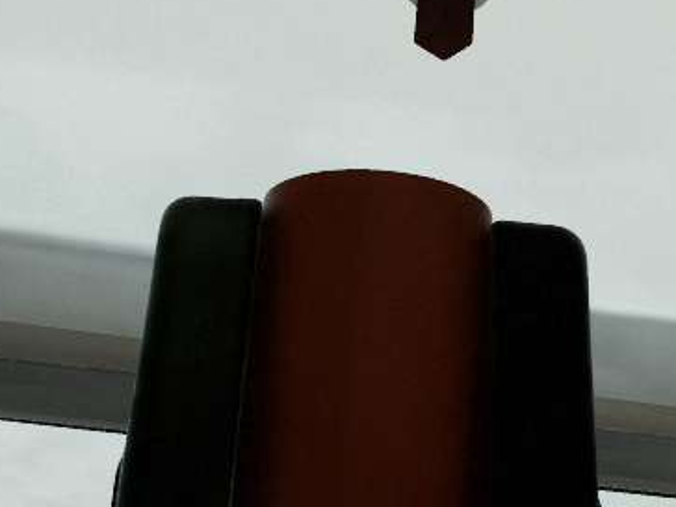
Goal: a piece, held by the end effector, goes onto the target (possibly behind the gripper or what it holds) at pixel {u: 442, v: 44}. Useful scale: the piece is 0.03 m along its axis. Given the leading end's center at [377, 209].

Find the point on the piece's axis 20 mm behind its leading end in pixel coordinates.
[359, 470]
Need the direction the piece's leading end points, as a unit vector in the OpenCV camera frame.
[0.07, -0.90, 0.43]
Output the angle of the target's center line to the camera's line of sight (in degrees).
51°
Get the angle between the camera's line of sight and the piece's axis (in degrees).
71°
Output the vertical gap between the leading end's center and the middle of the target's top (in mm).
12 mm
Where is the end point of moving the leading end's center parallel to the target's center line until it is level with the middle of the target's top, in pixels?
[389, 89]
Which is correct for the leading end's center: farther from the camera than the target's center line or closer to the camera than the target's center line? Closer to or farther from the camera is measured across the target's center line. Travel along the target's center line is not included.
Farther
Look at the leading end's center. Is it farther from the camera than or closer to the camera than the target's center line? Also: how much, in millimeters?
Farther, 7 mm
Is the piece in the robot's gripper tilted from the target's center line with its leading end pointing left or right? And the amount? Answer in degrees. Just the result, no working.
Left, 1°
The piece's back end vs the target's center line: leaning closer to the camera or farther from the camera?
Farther
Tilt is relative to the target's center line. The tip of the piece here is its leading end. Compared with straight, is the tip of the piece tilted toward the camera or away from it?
The tip is tilted 13° toward the camera.
